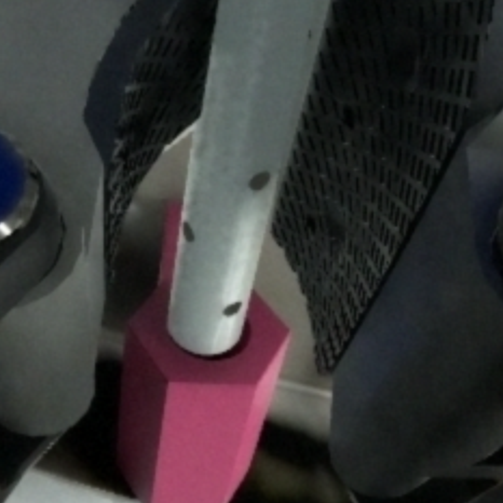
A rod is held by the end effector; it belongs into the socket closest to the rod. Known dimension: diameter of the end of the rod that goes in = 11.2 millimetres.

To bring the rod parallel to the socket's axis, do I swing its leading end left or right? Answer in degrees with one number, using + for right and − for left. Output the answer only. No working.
0

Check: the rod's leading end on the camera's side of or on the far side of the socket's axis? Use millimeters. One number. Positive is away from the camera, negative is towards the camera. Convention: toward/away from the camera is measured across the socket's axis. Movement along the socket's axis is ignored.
-2.1

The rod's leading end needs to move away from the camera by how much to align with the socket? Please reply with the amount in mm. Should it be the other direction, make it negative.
2.1
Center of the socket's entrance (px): [209, 327]
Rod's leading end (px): [204, 327]
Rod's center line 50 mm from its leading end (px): [254, 54]
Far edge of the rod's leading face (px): [209, 301]
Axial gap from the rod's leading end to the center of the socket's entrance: 2.3 mm
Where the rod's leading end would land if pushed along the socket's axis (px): [202, 336]
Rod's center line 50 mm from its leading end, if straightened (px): [254, 54]
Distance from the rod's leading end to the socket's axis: 2.3 mm
